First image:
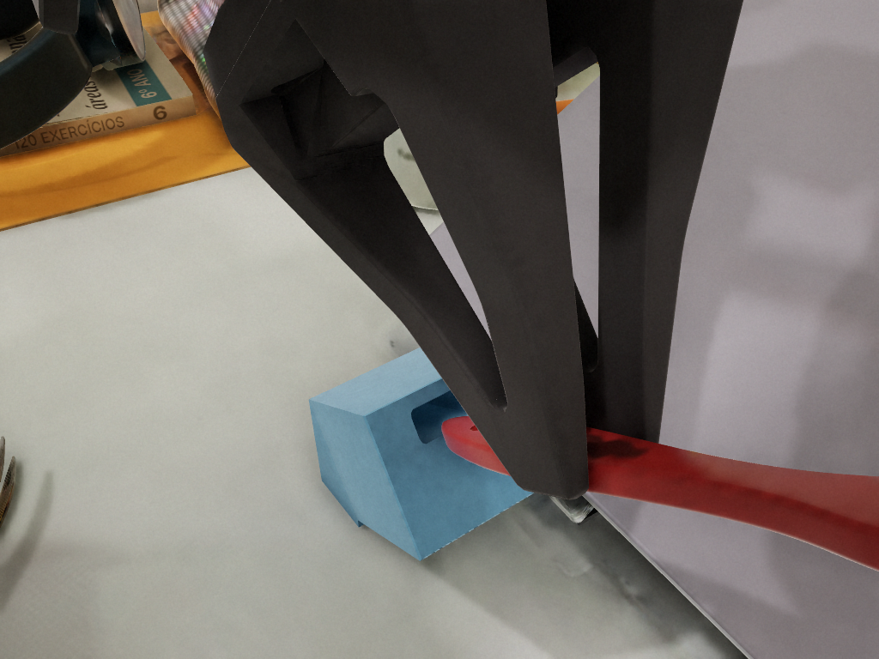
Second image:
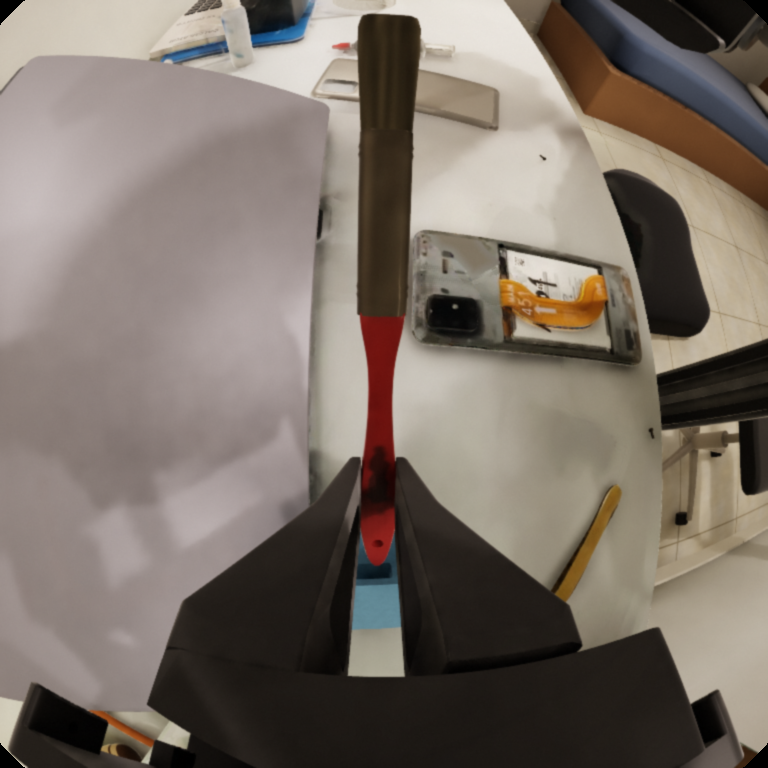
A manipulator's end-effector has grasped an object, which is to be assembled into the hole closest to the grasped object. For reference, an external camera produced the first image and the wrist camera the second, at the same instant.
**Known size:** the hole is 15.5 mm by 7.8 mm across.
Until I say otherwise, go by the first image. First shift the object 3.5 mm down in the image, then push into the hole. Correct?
Not yet. That move goes the wrong way. Shift the object 3.5 mm up in the image. Then guide it straight in.

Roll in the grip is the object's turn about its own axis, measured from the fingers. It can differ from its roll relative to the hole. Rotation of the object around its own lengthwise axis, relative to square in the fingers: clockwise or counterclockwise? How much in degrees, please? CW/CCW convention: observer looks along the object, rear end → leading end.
Counterclockwise, 3.4°

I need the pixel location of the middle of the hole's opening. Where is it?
(447, 412)

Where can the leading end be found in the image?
(449, 430)

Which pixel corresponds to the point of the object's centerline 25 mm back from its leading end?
(515, 444)

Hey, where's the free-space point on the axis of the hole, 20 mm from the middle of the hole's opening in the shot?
(496, 423)

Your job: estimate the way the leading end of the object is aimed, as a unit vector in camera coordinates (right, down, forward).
[-0.45, 0.02, 0.89]

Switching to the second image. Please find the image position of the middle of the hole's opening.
(372, 571)

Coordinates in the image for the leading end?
(376, 561)

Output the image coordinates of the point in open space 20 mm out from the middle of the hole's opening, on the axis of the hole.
(373, 538)

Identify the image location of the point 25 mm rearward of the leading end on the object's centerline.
(377, 519)

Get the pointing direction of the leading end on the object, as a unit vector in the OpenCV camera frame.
[-0.02, 0.90, 0.43]

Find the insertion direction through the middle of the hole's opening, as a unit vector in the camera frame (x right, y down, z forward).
[-0.05, 0.91, 0.41]

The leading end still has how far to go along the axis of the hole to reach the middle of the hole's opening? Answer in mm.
2.3 mm

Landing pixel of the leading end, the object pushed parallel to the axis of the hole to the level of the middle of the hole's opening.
(376, 565)

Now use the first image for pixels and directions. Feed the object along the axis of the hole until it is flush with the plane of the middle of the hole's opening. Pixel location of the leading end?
(444, 429)

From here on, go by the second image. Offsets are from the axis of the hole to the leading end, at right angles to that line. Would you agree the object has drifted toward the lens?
No

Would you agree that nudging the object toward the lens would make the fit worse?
No

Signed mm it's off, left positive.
-1.6 mm
